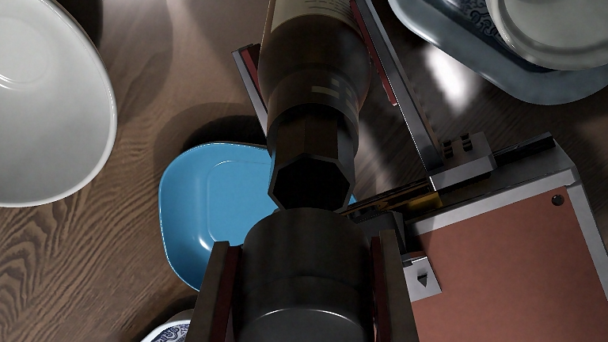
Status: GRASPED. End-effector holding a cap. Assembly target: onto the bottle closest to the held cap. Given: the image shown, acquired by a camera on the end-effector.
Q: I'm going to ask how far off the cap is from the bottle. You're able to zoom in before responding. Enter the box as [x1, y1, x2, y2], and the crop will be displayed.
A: [160, 42, 460, 342]
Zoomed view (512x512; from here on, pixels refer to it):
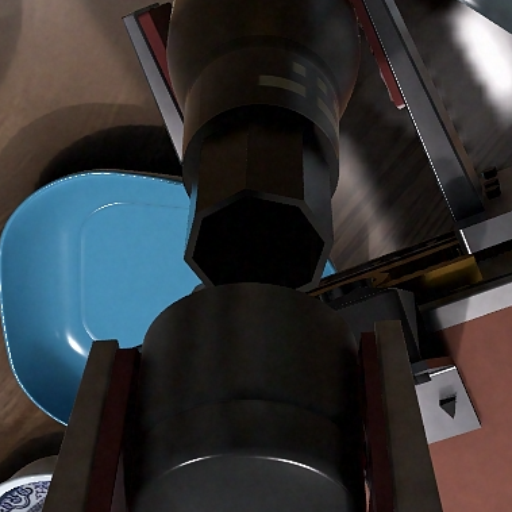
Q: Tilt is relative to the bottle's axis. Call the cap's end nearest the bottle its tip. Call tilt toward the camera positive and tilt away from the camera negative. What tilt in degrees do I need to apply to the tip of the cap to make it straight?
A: -6°
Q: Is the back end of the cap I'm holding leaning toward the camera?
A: No.
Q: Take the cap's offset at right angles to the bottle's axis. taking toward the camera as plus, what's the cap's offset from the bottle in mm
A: +4.3 mm
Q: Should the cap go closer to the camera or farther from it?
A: Farther
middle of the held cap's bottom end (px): (249, 358)
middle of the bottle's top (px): (258, 250)
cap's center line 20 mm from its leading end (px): (248, 475)
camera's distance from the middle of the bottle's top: 18.3 cm
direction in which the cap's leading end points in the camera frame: [0.01, -0.67, 0.74]
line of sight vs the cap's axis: 49 degrees
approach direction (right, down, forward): [0.02, -0.59, 0.81]
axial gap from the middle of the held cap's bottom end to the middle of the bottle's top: 31.3 mm
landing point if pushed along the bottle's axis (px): (253, 230)
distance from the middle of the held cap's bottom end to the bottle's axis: 4.4 mm
